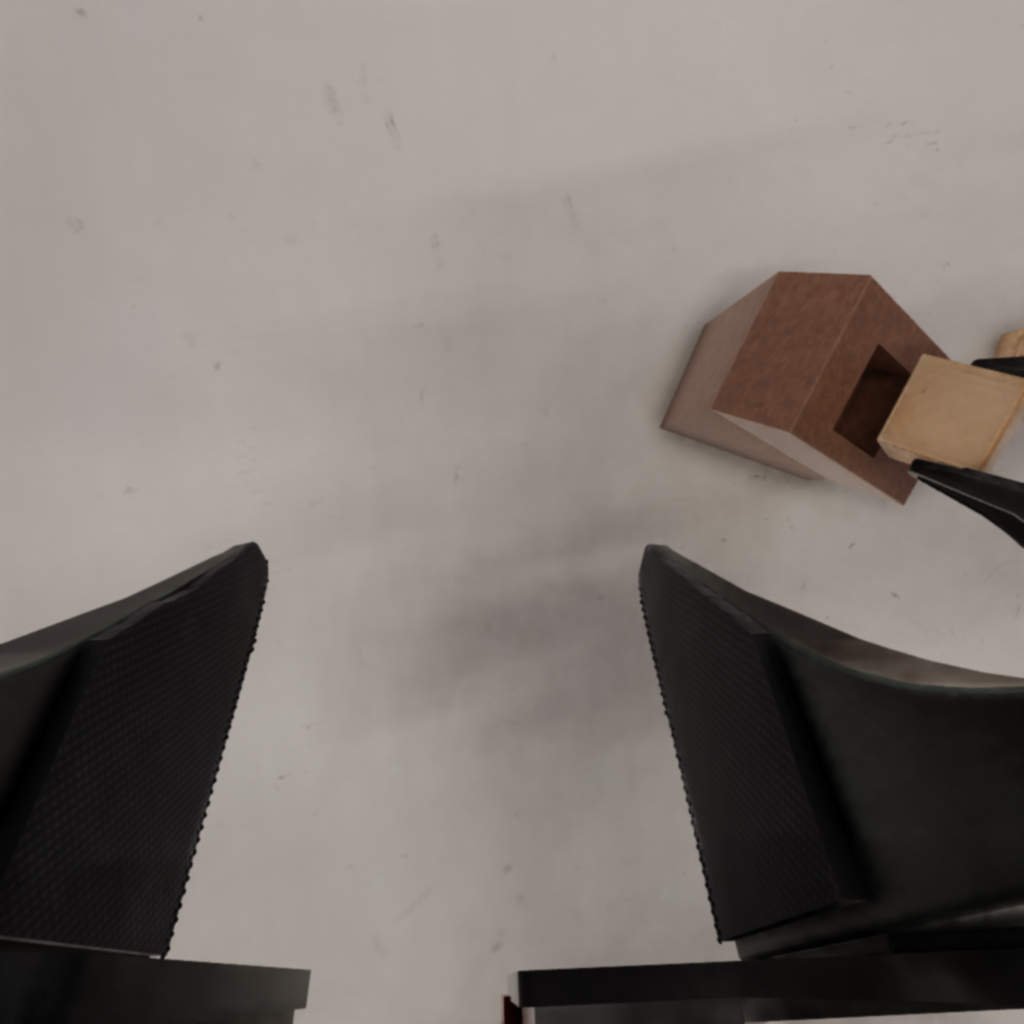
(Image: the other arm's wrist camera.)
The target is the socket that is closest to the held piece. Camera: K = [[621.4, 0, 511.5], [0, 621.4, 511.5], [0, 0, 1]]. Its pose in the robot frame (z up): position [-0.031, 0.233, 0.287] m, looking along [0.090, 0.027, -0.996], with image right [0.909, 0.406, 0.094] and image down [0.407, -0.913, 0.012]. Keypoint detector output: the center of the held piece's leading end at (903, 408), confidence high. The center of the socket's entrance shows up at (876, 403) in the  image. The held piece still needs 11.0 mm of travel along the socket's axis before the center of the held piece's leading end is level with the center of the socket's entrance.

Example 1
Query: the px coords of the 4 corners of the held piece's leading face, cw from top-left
(922, 352), (929, 379), (887, 457), (875, 440)

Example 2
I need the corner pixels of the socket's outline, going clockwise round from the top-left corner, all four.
(878, 343), (917, 379), (873, 458), (832, 429)

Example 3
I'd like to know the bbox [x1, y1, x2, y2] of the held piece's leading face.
[875, 352, 929, 457]

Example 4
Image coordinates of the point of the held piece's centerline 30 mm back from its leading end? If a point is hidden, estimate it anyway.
(1005, 438)

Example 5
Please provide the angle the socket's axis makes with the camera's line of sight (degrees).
59 degrees

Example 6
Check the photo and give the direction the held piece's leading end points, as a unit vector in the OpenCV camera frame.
[-0.69, -0.41, 0.59]

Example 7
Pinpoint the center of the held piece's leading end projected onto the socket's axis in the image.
(906, 410)

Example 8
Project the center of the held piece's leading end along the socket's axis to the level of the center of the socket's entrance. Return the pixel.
(873, 401)

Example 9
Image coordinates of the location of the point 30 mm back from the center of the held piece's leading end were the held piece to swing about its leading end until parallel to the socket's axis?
(1000, 429)

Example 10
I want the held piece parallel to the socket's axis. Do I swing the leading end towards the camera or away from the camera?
away

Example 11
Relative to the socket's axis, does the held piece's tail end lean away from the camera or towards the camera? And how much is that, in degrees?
away, 18 degrees

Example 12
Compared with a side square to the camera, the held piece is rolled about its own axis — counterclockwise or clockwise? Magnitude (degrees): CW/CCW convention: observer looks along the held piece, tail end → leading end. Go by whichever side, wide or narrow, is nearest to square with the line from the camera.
clockwise, 11 degrees

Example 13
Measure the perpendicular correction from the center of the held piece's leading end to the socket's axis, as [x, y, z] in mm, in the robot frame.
[1.7, 0.2, -1.0]

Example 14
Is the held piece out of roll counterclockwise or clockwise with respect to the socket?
counterclockwise

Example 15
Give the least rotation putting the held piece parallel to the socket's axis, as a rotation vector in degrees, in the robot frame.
[0, -18, -3]

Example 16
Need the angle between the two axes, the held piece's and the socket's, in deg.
19 degrees
